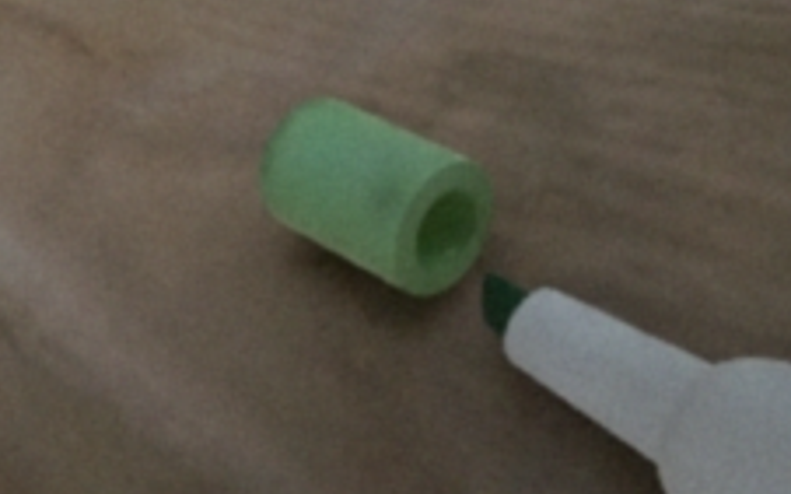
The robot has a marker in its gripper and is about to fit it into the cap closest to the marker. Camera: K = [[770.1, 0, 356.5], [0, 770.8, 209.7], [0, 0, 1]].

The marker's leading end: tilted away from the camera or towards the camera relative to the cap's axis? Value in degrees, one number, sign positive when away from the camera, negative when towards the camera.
2

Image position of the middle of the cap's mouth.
x=447, y=230

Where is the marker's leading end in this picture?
x=482, y=285

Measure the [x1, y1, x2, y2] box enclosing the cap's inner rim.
[415, 187, 477, 271]

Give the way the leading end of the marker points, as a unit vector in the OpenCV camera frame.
[-0.63, -0.36, 0.69]

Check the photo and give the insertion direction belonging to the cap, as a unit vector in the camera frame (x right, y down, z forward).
[-0.66, -0.35, 0.67]

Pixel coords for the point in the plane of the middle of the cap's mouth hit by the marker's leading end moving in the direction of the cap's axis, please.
x=435, y=260
